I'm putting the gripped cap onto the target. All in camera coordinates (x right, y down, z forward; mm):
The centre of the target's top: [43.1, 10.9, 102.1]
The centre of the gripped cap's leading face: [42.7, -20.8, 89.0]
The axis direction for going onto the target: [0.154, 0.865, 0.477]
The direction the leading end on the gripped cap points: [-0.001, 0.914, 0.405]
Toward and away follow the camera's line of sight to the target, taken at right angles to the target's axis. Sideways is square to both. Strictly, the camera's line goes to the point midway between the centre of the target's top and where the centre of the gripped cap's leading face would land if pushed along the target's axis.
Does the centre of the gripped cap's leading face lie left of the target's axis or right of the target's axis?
right
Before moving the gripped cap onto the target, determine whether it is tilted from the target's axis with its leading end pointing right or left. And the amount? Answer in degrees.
left, 6°
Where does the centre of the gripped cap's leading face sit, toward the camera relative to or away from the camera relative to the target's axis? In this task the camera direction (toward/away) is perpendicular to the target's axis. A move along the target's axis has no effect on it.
away
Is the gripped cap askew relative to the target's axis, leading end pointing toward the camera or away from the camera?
toward
